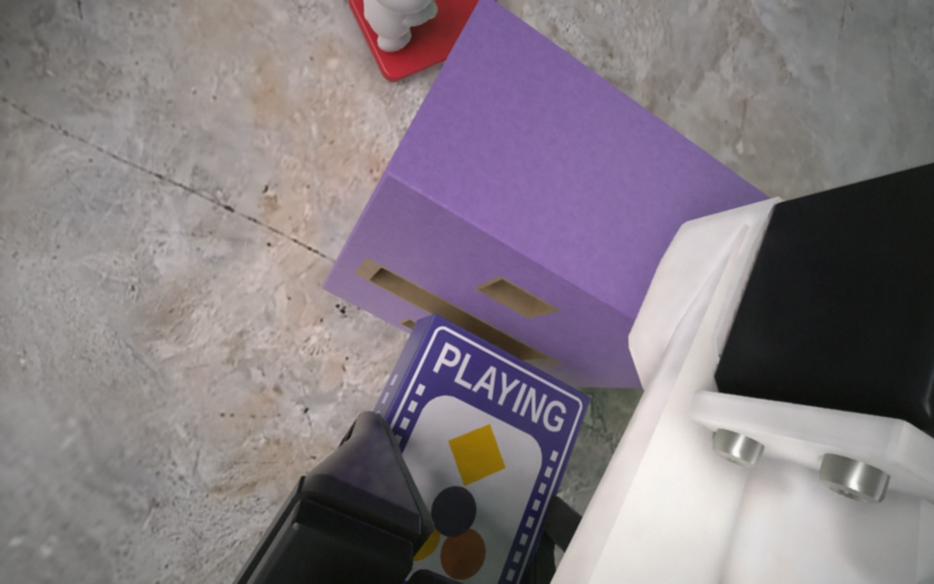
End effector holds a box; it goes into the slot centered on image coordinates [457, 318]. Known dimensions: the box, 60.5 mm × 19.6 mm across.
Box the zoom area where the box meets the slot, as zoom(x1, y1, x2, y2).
zoom(280, 144, 720, 584)
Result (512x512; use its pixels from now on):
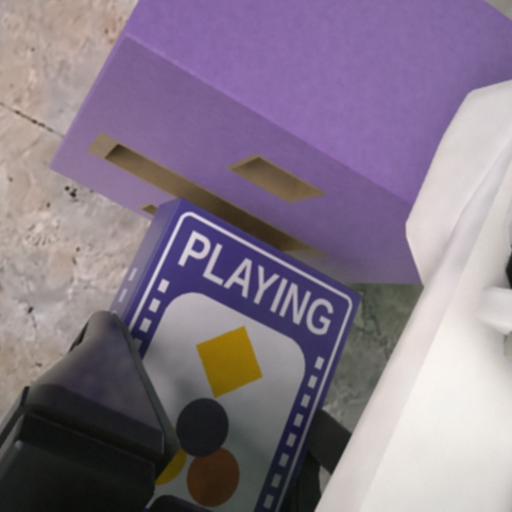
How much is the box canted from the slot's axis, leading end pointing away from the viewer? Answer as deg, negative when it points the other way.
0
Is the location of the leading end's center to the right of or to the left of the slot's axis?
Right
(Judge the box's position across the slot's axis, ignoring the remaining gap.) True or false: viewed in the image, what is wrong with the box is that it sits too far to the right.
True
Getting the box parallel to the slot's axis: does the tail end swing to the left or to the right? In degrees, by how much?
0°
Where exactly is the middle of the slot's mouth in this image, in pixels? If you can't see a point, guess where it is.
(206, 202)
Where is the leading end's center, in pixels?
(261, 248)
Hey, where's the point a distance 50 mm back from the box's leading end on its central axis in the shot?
(188, 421)
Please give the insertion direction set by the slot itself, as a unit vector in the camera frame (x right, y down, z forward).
[0.40, -0.87, 0.29]
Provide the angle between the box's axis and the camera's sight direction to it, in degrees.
78°
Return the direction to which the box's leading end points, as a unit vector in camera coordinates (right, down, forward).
[0.40, -0.87, 0.30]
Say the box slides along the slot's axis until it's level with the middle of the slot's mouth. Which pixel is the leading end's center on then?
(269, 229)
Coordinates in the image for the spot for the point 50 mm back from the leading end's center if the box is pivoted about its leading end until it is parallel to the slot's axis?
(188, 421)
